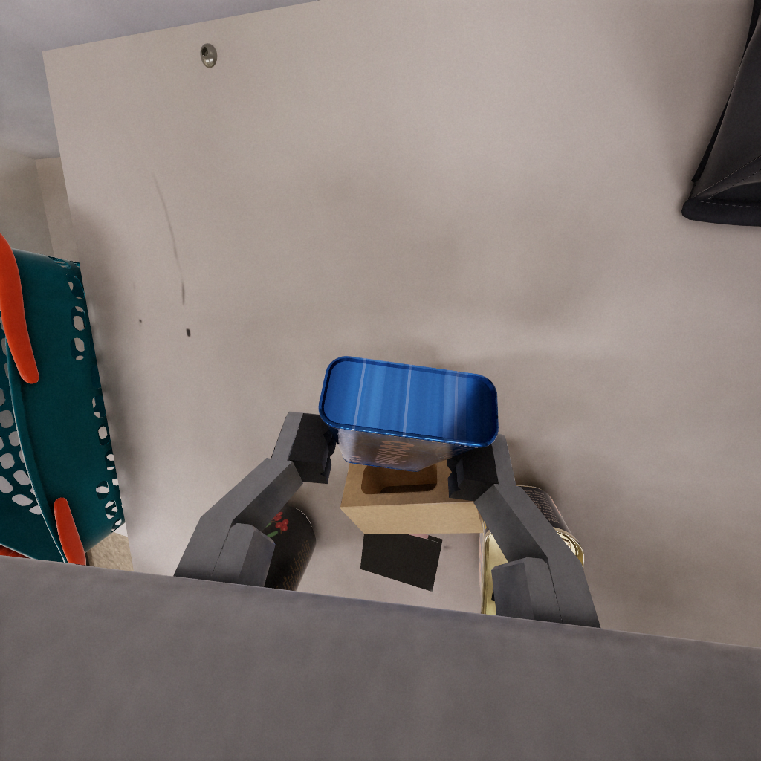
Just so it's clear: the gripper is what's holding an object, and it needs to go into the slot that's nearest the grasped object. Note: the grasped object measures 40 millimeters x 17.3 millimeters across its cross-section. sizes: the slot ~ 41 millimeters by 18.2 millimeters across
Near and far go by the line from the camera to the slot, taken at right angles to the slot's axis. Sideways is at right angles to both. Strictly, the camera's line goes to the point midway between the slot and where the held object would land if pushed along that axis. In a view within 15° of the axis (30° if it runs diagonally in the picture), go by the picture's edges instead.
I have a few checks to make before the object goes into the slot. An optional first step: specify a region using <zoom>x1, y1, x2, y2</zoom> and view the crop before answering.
<zoom>220, 270, 500, 550</zoom>
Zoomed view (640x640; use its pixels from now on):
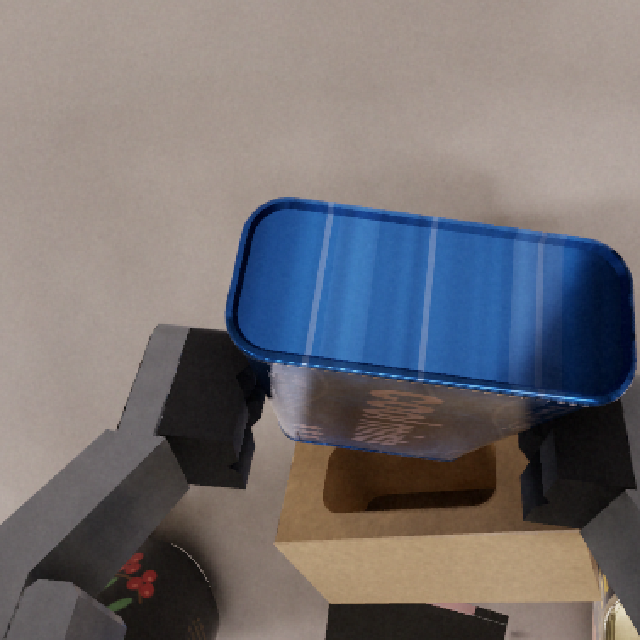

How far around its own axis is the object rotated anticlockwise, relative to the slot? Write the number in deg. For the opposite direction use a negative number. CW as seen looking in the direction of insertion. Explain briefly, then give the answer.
Across its leading end, its midline runs from (282, 397) to (469, 422)
Matched to the slot, that would run from (281, 404) to (469, 415)
So it's rolled about 4° clockwise
So: -4

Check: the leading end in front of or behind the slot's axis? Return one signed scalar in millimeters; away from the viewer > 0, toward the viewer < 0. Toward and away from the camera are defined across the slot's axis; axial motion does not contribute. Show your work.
Leading end at (375, 409), slot at (406, 471)
Gap along the axis ≈ 22.1 mm
Pushed straight in, it lands at (406, 463)
Its miss has a component of 6.7 px away from the viewer
Scale that way ≈ 3.75 px/mm
Offset = 6.7 / 3.75 = 1.8 mm
So: 1.8

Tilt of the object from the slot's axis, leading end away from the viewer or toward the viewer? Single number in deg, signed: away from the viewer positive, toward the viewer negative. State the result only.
35

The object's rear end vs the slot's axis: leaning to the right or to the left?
Right

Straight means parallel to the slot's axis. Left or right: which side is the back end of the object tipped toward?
Right
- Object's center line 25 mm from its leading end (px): (386, 389)
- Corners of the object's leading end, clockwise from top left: (289, 356), (471, 382), (466, 465), (274, 439)
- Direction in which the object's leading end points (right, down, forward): [-0.06, 0.37, 0.93]
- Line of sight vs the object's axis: 9°
